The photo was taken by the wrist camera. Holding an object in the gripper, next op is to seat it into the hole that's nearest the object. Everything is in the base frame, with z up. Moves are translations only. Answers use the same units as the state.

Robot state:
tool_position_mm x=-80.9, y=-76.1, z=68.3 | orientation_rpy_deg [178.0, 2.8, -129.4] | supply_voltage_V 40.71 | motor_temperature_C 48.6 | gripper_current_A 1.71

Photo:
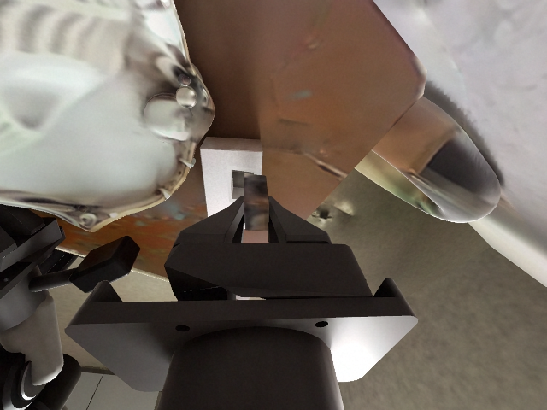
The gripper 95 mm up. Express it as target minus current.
x=0.0, y=0.0, z=95.0

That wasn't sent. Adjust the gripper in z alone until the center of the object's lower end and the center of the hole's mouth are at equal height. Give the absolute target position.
x=-80.9, y=-76.1, z=54.5
